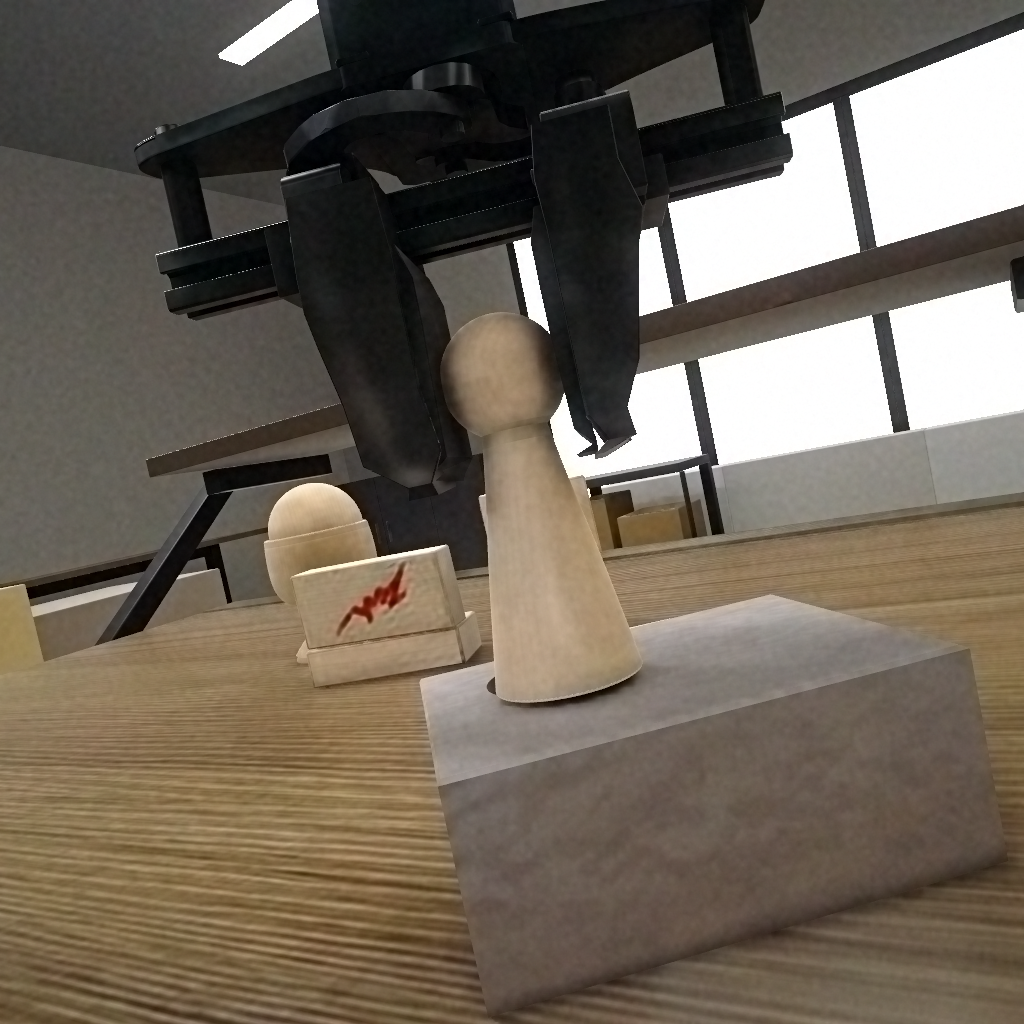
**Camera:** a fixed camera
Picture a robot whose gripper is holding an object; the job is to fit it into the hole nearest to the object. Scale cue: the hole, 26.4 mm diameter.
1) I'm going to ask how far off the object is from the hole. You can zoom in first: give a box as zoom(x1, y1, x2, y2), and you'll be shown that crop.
zoom(250, 200, 880, 830)
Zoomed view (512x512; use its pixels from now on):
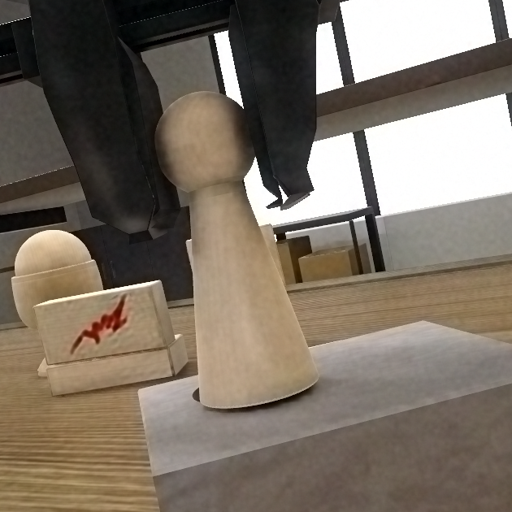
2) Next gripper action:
Move the object 1.2 mm to the left and 8.7 mm further from the camera. Then push it straight in.
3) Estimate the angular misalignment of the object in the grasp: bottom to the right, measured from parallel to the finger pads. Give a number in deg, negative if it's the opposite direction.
0
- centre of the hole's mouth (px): (252, 382)
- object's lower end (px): (259, 388)
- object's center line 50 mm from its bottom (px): (205, 144)
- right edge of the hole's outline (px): (313, 370)
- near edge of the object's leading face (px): (263, 404)
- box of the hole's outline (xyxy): [192, 364, 313, 403]
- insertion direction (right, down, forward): [0.20, 0.98, 0.05]
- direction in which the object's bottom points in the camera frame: [0.22, 0.98, 0.04]
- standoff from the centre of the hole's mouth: 0.8 mm
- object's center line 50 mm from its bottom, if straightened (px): (208, 143)
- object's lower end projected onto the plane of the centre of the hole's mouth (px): (260, 392)
